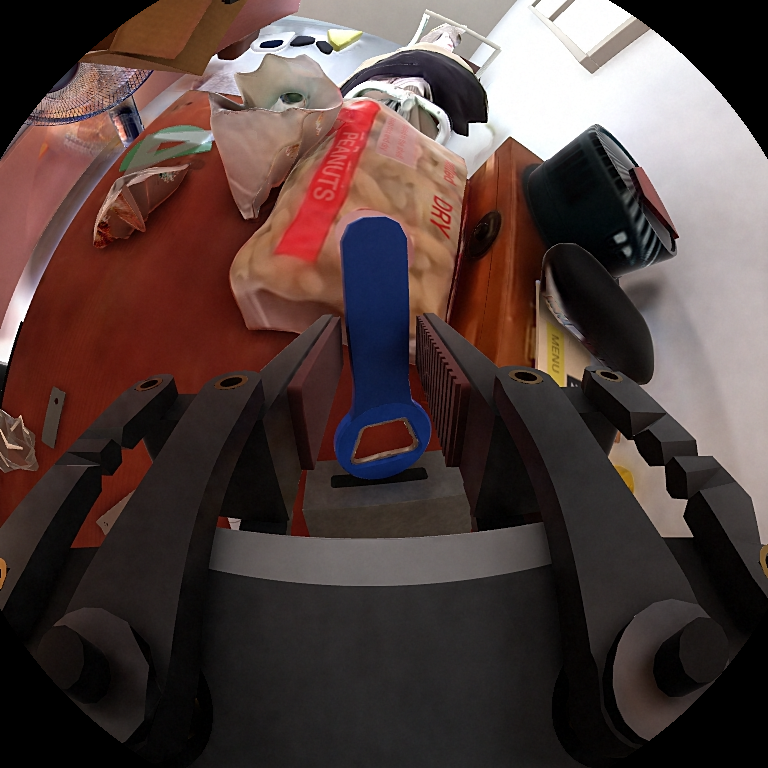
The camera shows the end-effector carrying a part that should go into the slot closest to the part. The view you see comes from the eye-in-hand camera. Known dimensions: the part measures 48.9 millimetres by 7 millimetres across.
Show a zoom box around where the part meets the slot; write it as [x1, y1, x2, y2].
[120, 50, 590, 520]
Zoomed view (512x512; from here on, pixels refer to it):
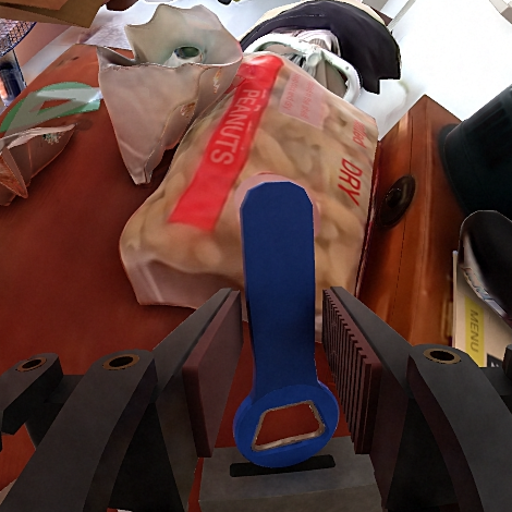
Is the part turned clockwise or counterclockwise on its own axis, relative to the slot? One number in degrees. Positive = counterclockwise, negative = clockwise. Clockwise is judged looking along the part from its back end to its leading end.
11
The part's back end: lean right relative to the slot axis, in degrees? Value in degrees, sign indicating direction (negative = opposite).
-1
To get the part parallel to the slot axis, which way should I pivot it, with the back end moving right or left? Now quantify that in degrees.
right, 1 degree
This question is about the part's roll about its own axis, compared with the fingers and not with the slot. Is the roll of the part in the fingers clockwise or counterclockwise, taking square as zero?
counterclockwise
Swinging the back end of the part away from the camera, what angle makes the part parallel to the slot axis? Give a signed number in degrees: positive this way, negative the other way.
6
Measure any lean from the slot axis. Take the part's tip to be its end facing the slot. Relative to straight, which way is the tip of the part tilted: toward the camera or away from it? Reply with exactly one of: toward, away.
away
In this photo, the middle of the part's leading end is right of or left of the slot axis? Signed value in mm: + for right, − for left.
4
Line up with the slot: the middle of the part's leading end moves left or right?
left
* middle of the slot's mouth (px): (282, 466)
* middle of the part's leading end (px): (289, 462)
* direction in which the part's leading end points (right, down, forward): [0.04, 0.86, 0.50]
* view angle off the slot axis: 48 degrees
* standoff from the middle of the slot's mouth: 1 mm
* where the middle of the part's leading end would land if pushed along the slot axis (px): (289, 463)
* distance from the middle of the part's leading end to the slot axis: 4 mm
